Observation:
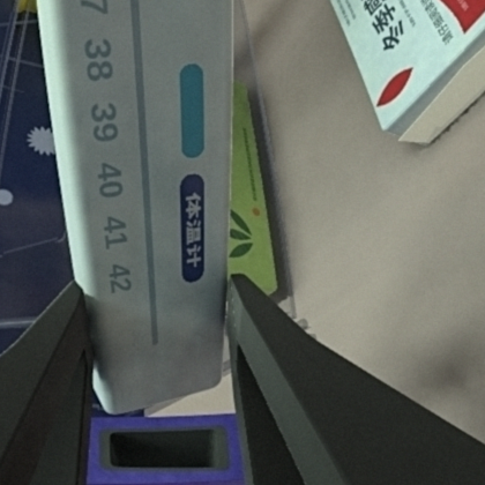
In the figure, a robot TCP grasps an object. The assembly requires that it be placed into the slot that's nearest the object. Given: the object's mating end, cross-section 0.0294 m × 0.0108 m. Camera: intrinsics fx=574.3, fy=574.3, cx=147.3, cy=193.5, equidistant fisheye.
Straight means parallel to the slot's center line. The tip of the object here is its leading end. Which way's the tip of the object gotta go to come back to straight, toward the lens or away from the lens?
Away

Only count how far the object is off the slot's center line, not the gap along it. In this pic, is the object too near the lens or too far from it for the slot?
Too far

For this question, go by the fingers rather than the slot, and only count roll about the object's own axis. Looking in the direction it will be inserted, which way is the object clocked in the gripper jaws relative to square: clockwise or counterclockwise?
Counterclockwise

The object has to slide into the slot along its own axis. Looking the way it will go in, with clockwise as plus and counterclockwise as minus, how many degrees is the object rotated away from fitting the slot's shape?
-21°
